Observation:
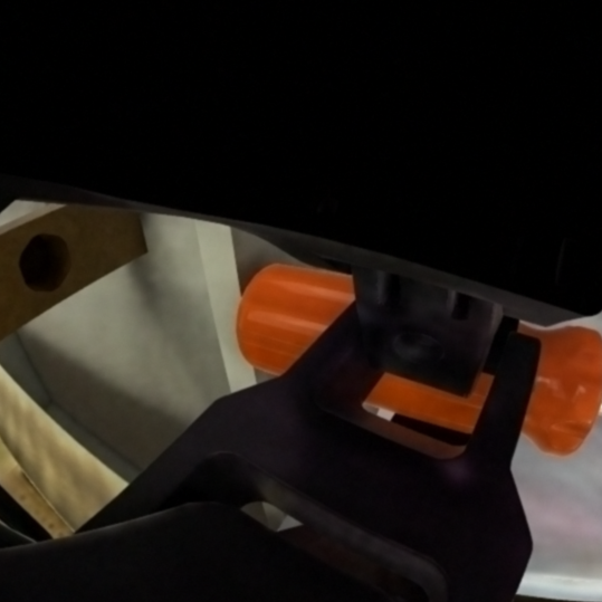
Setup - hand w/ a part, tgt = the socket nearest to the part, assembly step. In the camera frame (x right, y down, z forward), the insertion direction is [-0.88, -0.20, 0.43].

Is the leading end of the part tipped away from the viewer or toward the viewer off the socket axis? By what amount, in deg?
1° away
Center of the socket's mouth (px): (46, 262)
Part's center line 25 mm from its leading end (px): (344, 334)
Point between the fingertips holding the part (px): (474, 328)
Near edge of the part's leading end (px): (233, 307)
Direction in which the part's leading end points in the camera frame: [-0.87, -0.22, 0.45]
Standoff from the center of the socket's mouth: 144.0 mm
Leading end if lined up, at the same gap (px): (258, 312)
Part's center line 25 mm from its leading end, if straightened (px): (346, 333)
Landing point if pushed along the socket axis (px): (48, 263)
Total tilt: 2°
